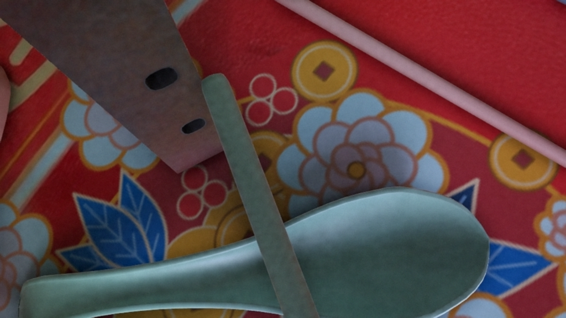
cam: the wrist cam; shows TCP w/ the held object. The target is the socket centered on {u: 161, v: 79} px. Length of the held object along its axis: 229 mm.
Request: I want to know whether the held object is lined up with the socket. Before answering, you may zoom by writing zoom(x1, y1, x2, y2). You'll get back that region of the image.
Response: zoom(100, 0, 310, 210)
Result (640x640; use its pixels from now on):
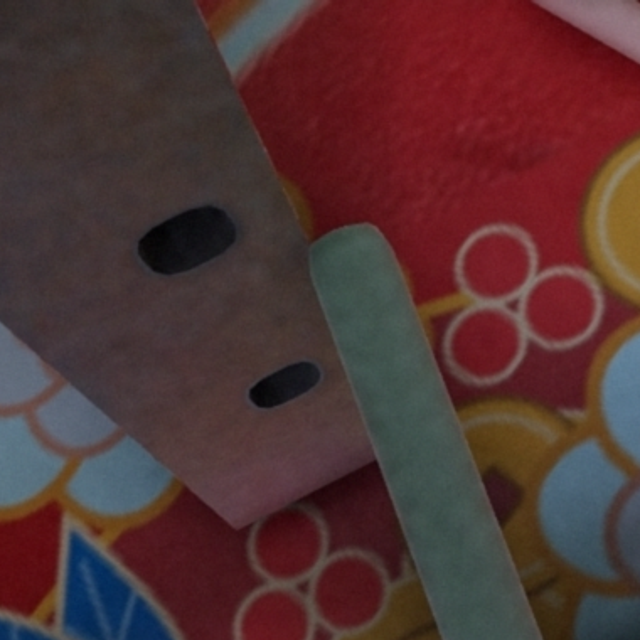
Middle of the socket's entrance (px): [188, 241]
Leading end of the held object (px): [342, 236]
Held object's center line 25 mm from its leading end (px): [463, 560]
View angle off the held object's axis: 62 degrees
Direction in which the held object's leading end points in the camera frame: [-0.36, -0.90, 0.24]
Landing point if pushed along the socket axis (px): [319, 193]
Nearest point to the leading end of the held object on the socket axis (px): [210, 285]
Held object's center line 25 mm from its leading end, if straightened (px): [505, 538]
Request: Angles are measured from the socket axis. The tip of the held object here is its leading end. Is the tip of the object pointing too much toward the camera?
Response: Yes
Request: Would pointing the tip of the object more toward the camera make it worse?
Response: Yes
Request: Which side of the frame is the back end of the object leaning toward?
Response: Left
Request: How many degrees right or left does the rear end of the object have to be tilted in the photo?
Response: 7° right.
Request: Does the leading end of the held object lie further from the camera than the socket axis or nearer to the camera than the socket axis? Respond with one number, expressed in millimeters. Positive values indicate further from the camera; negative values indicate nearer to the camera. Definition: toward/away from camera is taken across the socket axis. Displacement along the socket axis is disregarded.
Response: 1.6
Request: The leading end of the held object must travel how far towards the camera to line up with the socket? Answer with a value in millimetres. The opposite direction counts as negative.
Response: 1.6
